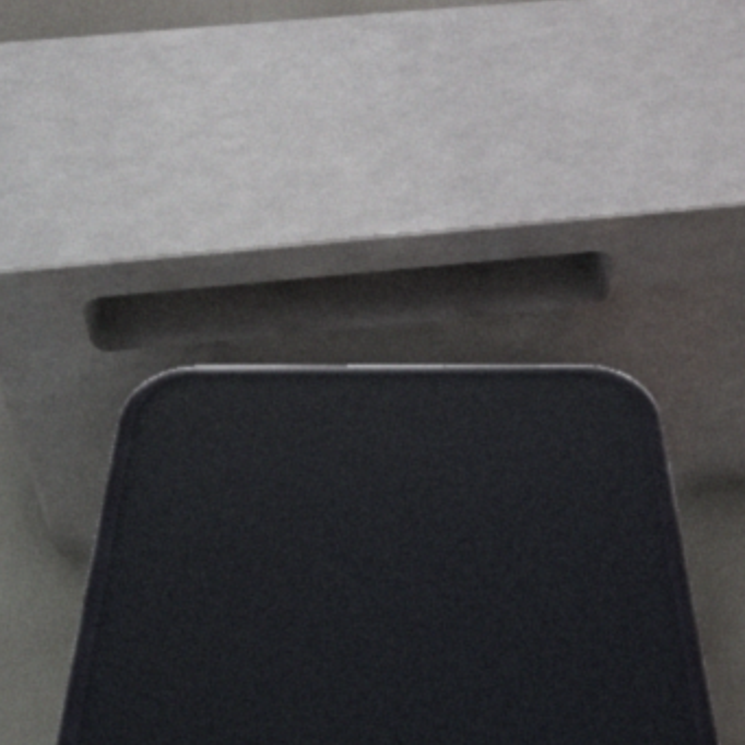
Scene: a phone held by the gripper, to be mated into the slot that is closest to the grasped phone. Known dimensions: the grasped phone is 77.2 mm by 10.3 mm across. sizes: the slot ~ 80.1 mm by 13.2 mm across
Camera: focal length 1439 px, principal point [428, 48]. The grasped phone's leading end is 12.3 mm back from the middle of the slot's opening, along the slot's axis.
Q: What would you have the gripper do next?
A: Swing the phone's tail end 6° to the right and 5° away from the viewer, pivoting on its leading end. Move the phone 4.4 mm to the left and 4.2 mm toward the viewer. Then slide it straight in.
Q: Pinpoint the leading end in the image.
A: [390, 381]
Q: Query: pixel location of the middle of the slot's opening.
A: [353, 301]
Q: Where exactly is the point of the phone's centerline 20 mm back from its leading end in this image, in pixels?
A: [390, 496]
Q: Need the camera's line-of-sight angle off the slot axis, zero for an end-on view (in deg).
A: 52°
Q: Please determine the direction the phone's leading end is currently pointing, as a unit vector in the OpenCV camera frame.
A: [-0.02, -0.61, 0.80]
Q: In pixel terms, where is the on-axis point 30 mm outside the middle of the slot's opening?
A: [370, 475]
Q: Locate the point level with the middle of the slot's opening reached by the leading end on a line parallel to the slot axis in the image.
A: [383, 315]
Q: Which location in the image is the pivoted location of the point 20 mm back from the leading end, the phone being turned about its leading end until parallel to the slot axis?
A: [405, 502]
